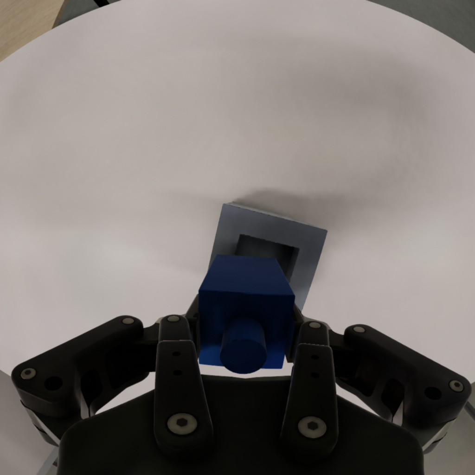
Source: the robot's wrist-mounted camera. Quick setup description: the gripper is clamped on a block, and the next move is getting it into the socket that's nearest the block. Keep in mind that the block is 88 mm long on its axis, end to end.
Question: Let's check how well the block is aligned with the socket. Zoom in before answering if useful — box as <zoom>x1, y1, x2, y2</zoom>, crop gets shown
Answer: <zoom>130, 210, 330, 410</zoom>
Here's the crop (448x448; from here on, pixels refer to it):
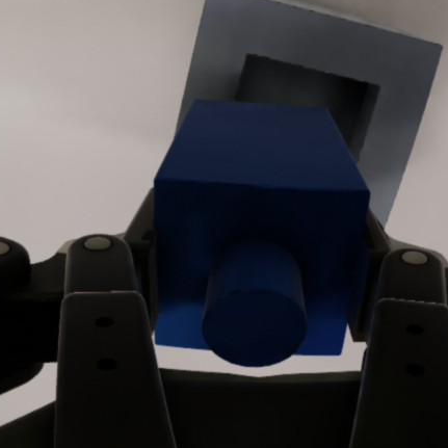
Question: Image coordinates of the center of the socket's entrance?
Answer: (296, 134)
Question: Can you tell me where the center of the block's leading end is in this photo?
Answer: (255, 166)
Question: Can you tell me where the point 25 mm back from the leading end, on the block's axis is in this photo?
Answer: (255, 196)
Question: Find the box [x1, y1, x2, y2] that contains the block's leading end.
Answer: [188, 98, 327, 227]
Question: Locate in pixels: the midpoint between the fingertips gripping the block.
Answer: (254, 223)
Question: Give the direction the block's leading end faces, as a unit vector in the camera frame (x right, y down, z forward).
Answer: [0.03, -0.16, 0.99]
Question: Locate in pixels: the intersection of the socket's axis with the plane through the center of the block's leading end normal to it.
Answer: (301, 152)
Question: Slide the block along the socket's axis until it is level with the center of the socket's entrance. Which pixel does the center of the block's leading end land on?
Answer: (255, 147)
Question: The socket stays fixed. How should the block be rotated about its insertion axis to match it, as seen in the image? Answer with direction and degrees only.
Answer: clockwise 10 degrees
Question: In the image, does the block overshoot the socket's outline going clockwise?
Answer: No.
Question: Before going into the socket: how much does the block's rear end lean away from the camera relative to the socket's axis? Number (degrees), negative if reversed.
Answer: 0
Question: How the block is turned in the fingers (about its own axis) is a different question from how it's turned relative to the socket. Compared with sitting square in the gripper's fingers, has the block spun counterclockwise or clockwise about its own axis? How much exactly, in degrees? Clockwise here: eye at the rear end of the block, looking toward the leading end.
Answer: 1 deg clockwise
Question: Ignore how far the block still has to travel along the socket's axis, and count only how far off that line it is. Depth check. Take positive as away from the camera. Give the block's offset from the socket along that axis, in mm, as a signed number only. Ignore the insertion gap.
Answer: +3.0
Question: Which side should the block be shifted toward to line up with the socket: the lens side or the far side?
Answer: the lens side
